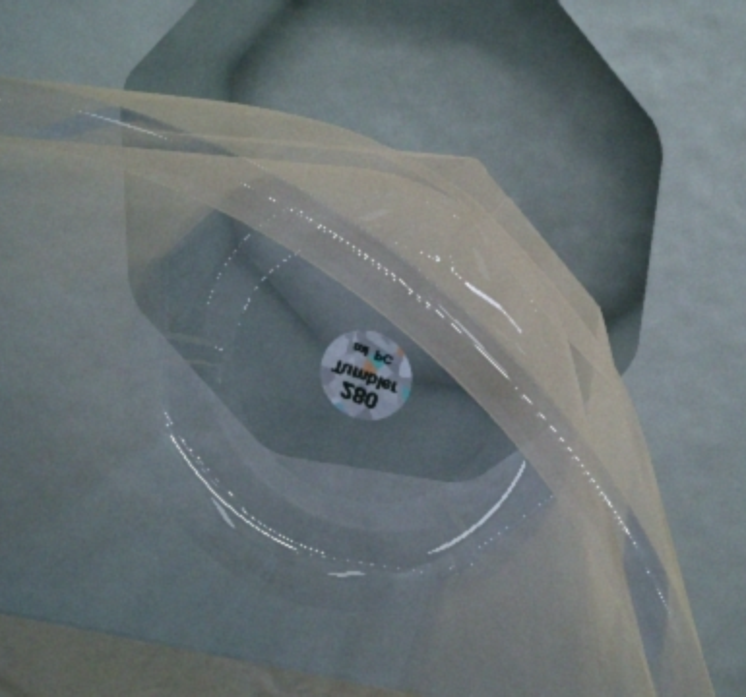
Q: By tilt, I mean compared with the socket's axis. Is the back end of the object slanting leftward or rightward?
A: It slants rightward.

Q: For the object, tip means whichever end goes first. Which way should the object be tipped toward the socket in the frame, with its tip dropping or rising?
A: rising

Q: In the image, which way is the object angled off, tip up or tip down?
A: Tip down

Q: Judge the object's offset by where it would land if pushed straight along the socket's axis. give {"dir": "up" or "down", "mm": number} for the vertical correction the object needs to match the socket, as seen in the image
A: {"dir": "up", "mm": 20}
